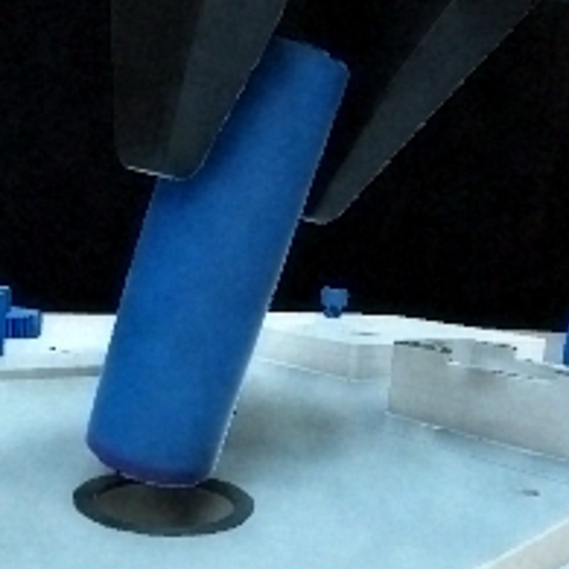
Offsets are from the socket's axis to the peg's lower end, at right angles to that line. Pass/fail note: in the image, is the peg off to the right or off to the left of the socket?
Off to the left
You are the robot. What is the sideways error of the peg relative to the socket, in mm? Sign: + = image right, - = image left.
-2.1 mm
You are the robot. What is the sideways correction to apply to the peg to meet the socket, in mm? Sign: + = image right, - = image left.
+2.1 mm
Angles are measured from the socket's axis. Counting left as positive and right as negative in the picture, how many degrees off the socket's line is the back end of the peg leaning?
-13°
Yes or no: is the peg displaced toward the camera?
No
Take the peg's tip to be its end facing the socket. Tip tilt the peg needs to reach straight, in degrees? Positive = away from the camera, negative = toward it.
-9°
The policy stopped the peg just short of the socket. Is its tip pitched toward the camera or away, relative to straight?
Its tip is pitched away from the camera.
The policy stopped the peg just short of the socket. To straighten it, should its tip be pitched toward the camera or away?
Its tip should be pitched toward the camera.
